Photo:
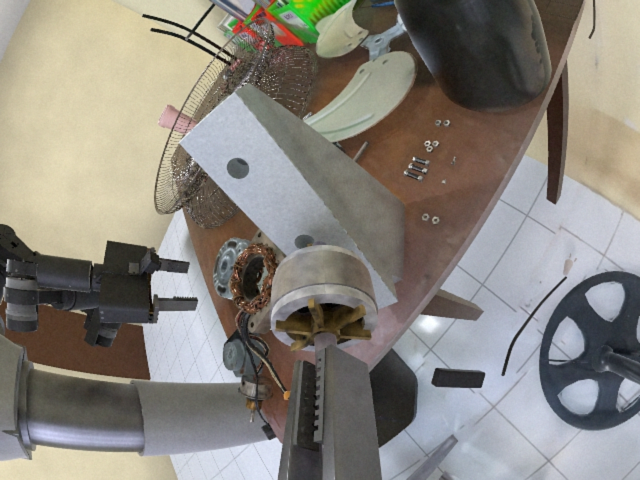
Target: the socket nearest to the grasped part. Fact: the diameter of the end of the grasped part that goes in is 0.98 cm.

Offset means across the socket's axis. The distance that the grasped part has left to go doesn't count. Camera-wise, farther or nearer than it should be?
Nearer
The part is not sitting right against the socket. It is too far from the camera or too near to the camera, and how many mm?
Too near to the camera, by 3 mm.
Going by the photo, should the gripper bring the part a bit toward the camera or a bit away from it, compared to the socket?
A bit away from the camera, 3 mm.
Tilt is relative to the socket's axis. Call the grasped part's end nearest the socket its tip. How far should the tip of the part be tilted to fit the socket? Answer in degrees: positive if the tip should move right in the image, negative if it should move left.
+2.1°
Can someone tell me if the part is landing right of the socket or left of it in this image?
It's landing right of it.
